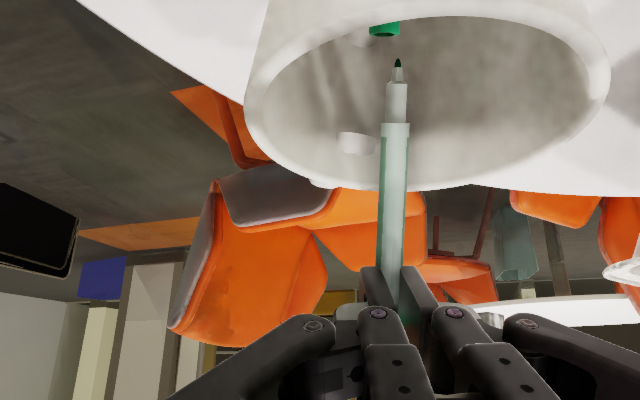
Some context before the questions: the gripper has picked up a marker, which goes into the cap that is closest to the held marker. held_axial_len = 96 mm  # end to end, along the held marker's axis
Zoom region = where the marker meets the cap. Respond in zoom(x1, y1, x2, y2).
zoom(310, 10, 480, 180)
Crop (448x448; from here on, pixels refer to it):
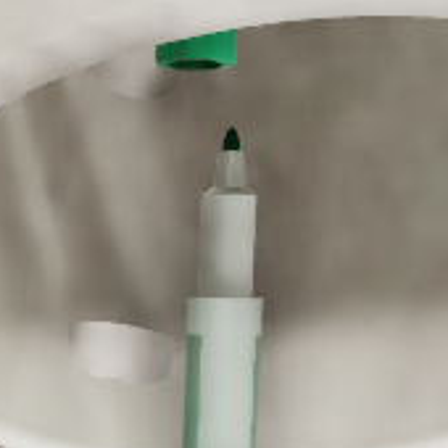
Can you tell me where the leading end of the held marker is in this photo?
[232, 127]
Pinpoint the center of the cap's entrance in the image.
[195, 64]
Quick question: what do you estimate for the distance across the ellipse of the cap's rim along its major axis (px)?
57 px
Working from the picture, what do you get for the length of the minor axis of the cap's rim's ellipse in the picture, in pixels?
9 px
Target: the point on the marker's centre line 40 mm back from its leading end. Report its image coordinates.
[219, 434]
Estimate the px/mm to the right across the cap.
8.0
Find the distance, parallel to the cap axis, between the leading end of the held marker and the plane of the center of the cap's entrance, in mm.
7.4 mm
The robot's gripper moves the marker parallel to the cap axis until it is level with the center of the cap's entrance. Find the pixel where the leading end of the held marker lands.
[235, 66]
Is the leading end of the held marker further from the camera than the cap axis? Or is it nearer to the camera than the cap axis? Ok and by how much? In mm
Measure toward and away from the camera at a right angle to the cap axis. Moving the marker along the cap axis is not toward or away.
further, 1.5 mm
